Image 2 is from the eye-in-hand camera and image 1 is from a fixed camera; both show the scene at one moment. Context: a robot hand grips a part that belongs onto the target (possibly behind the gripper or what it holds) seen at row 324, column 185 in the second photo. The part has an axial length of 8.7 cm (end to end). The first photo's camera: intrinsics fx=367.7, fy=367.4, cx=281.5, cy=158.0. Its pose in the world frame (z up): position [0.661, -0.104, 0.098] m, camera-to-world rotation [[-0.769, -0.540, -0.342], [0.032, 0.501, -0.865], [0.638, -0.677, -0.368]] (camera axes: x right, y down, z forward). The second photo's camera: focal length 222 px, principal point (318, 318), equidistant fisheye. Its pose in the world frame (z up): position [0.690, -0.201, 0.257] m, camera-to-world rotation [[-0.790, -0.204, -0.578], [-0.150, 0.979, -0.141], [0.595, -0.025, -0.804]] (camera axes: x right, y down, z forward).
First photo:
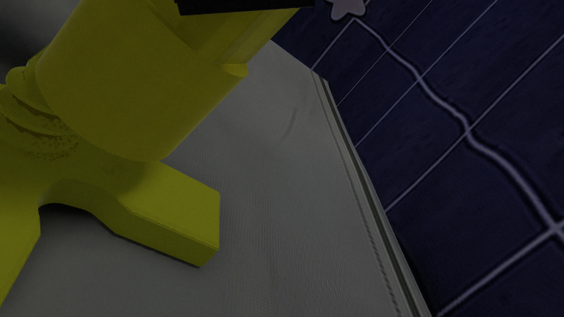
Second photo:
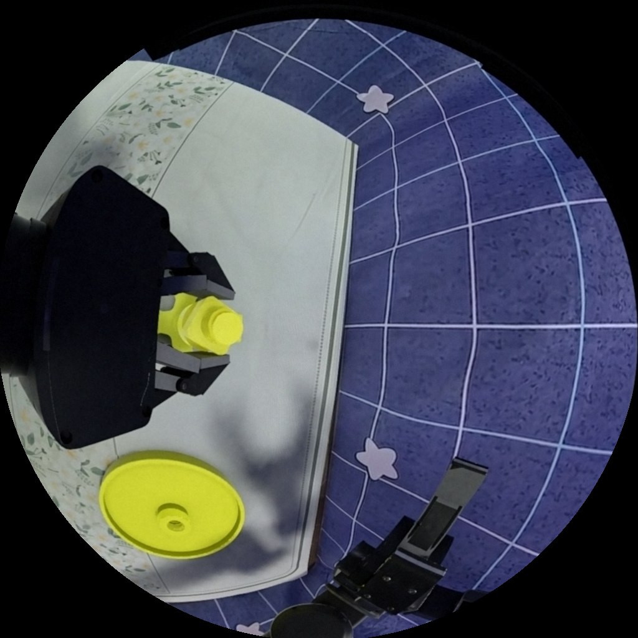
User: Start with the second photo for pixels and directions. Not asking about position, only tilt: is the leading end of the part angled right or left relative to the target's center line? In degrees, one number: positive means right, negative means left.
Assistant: -6
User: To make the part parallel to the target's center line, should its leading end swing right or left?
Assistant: right
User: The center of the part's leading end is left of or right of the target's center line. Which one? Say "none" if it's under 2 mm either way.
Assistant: right
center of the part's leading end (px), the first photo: (113, 106)
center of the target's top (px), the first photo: (64, 88)
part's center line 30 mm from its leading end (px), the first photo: (178, 29)
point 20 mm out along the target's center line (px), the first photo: (97, 29)
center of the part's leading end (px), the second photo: (198, 325)
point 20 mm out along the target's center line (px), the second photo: (186, 324)
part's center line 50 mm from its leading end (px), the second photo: (211, 325)
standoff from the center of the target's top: 2.4 mm
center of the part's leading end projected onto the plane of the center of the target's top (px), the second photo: (198, 325)
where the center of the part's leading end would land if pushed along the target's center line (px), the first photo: (109, 112)
